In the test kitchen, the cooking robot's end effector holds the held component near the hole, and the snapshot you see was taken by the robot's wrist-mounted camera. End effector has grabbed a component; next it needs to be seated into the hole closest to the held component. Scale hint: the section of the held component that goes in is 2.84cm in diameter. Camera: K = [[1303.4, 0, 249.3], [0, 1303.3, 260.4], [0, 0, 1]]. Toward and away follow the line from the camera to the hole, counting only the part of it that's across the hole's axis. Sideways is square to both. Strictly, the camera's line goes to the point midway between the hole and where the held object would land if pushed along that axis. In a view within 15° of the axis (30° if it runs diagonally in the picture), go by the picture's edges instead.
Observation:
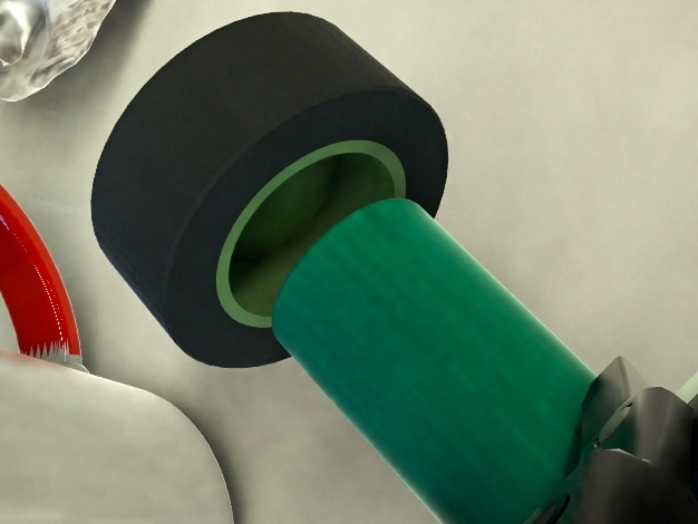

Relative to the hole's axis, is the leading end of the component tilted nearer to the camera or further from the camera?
Nearer

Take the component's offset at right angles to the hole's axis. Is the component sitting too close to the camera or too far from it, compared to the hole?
Too far

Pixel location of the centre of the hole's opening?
(313, 237)

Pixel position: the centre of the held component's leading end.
(346, 270)

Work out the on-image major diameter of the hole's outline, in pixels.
202

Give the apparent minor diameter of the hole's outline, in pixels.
116

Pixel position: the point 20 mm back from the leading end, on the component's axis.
(436, 365)

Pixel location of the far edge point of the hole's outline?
(352, 276)

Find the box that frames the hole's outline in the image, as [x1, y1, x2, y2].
[229, 152, 394, 316]

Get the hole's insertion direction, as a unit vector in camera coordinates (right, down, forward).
[-0.54, -0.60, 0.59]

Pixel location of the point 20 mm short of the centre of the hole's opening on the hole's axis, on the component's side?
(398, 324)

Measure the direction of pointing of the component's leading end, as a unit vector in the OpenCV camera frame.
[-0.59, -0.65, 0.49]

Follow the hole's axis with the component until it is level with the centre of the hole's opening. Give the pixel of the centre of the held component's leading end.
(330, 254)
